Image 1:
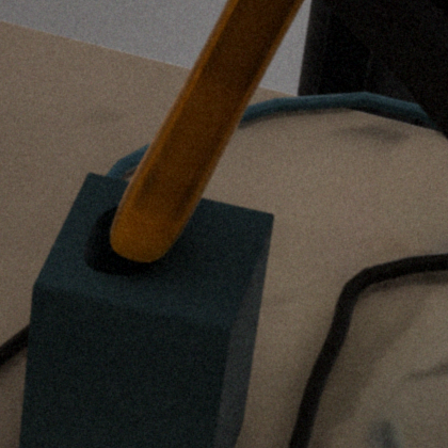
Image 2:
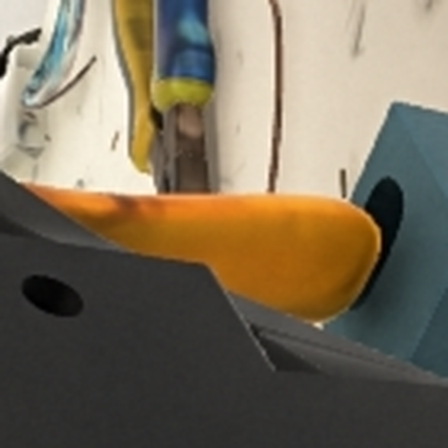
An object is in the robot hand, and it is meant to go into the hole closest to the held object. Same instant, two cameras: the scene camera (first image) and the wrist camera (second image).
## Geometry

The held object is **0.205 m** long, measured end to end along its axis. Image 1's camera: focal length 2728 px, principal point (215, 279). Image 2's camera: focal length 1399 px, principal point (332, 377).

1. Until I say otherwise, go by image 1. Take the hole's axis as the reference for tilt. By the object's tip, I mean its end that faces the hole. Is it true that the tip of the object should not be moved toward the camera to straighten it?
Yes
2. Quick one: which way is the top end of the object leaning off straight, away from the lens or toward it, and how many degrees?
Away from the lens, 2°
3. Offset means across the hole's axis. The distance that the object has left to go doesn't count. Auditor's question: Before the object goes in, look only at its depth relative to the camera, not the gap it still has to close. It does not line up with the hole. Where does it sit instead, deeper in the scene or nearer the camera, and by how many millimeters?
Nearer the camera, 2.9 mm
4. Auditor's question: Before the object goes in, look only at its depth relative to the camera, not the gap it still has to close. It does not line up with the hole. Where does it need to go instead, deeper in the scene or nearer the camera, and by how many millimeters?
Deeper in the scene, 2.9 mm
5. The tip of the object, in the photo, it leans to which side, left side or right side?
left
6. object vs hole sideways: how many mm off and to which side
1.3 mm, right
